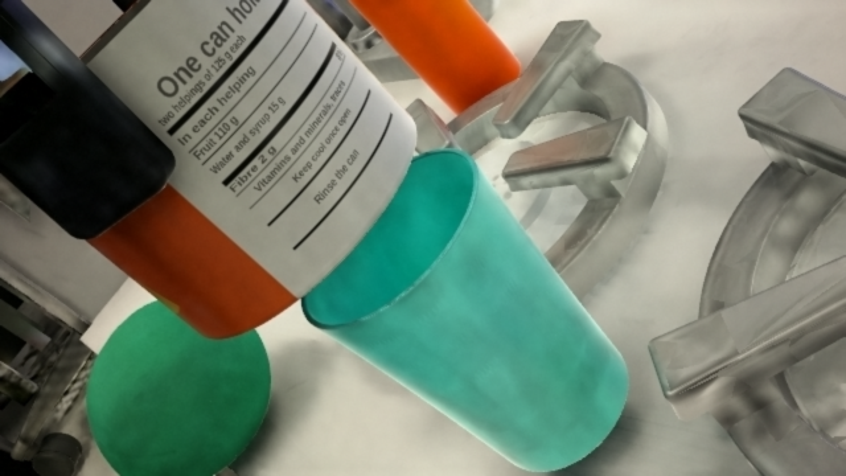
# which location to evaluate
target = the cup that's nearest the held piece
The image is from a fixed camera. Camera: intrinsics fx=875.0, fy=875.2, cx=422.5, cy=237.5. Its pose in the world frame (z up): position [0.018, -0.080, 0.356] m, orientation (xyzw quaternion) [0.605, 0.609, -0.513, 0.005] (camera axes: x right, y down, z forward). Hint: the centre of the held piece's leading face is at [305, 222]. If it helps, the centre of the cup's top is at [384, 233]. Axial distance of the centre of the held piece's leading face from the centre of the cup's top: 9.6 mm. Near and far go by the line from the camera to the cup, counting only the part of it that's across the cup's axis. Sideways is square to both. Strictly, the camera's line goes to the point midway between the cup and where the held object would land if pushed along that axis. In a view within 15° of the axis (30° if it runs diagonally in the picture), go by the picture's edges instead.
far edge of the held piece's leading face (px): [278, 193]
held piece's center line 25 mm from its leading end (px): [222, 143]
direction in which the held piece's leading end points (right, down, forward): [0.64, 0.65, 0.41]
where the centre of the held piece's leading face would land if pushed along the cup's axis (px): [335, 249]

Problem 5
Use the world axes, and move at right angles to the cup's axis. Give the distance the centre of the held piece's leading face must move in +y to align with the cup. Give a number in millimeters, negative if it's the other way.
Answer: 15.9

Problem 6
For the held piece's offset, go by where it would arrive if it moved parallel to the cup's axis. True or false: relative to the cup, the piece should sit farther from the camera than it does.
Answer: False

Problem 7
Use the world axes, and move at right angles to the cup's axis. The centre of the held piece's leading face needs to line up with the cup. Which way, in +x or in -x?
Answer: +x

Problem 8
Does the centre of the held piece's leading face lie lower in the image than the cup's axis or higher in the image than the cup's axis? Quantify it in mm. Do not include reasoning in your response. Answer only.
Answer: 9.8 mm lower

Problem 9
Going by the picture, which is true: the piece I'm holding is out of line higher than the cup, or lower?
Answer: lower

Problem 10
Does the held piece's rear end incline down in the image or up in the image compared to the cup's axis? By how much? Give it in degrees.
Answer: 1° up

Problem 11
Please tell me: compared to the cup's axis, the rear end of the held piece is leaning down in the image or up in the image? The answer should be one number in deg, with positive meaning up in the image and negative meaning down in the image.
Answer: 1

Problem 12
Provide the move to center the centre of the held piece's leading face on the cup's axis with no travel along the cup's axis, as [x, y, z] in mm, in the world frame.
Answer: [0.7, 15.9, 0.0]

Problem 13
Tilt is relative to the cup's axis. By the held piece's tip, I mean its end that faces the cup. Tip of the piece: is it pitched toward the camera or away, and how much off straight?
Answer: Toward, 4°
